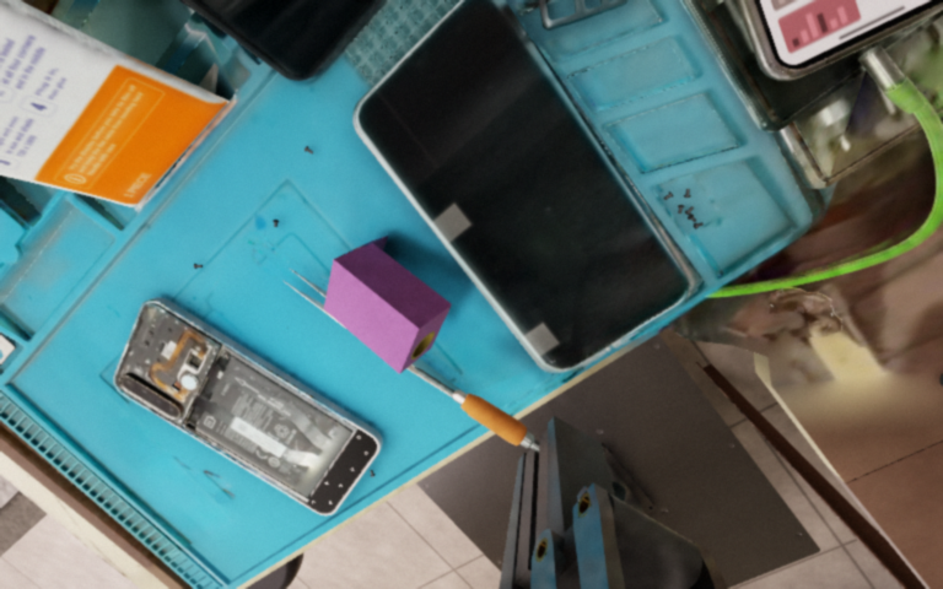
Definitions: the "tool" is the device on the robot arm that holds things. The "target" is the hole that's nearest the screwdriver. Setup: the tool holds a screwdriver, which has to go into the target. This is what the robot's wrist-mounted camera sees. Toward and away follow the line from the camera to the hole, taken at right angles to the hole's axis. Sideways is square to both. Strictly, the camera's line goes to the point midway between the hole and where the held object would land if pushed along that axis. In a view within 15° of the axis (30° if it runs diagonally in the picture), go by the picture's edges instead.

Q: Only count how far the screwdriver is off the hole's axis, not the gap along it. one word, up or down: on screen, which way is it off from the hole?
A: down
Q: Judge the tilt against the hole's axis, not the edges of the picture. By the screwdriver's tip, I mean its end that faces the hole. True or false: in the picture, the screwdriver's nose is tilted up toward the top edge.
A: False
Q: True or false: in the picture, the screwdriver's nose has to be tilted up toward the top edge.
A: True
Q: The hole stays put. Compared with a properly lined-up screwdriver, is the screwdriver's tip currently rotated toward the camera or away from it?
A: The tip is rotated 8° toward the camera.
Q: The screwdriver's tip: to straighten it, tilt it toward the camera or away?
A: Away, by 8°.
